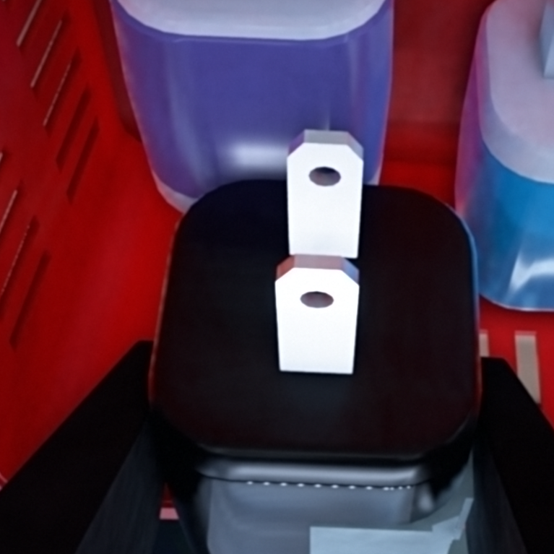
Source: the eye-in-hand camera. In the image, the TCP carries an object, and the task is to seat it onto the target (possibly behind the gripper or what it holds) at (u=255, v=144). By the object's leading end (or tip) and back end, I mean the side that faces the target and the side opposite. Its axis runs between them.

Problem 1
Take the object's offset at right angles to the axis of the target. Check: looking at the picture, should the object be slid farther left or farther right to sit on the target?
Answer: Farther left
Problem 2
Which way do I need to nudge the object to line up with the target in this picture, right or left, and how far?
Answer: Left, 8.8 mm
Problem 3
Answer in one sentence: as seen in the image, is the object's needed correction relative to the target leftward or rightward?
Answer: Its needed correction is leftward.
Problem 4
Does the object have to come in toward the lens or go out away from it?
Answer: in
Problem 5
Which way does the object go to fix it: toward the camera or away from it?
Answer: Toward the camera, 18.6 mm.
